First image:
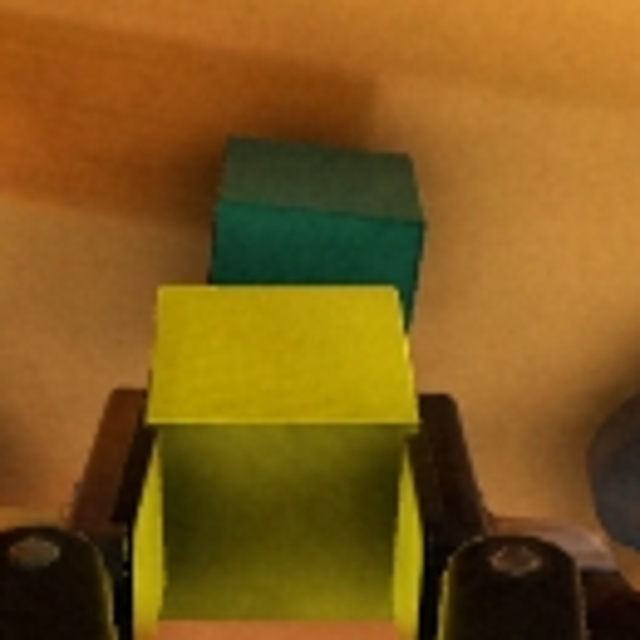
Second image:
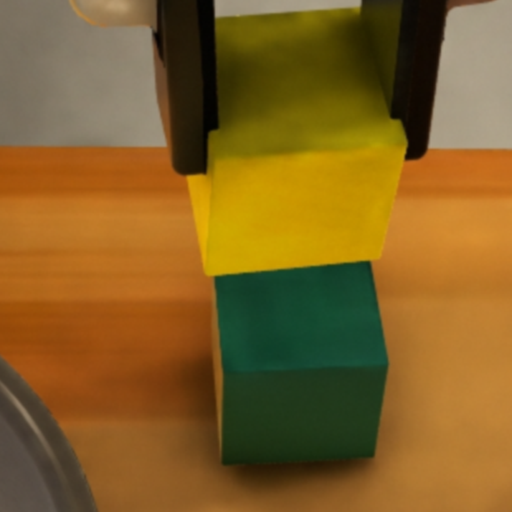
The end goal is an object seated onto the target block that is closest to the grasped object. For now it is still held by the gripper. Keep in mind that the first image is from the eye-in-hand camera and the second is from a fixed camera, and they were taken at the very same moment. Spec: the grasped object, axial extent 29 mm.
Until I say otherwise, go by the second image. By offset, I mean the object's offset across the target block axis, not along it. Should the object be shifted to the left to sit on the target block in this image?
No
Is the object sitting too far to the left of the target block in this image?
Yes
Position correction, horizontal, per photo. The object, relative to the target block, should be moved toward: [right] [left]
Right
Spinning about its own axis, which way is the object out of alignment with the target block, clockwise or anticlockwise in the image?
It's out anticlockwise.
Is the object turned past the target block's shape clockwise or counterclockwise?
counterclockwise
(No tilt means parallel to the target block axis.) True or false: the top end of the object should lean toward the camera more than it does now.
False
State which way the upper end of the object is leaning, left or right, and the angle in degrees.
Right, 3 degrees
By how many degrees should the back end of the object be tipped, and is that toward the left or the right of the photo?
3°, toward the left.
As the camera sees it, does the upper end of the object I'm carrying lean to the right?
Yes
